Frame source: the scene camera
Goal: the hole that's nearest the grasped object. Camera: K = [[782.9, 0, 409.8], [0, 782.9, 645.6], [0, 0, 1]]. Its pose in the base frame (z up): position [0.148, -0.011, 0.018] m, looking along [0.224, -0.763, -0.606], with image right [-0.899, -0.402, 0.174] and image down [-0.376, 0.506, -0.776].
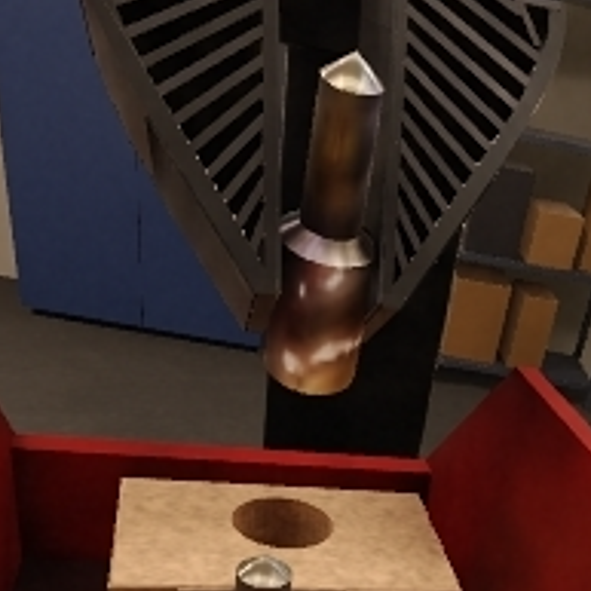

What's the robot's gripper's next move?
Tilt the grasped object's tail end 2° left and 16° farther from the camera, pivoting on its leading end. Shift the grasped object 2.1 mm left and 4.8 mm closer to the camera. Then guide it straight in.
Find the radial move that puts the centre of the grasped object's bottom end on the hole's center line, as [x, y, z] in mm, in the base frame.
[-0.4, 5.2, 0.0]
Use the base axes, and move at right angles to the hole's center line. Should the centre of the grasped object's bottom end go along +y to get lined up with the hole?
Yes
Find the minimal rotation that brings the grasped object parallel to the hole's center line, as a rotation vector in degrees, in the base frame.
[13, 10, 0]
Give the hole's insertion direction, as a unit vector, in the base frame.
[0.00, 0.00, -1.00]
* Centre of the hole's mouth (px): (283, 522)
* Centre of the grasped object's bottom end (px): (309, 365)
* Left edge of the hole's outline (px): (231, 516)
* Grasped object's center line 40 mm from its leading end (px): (350, 94)
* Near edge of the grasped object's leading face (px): (306, 393)
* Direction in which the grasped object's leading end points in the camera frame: [-0.23, 0.57, 0.79]
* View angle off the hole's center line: 60°
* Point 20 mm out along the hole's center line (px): (292, 417)
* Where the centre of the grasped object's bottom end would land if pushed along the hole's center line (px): (295, 510)
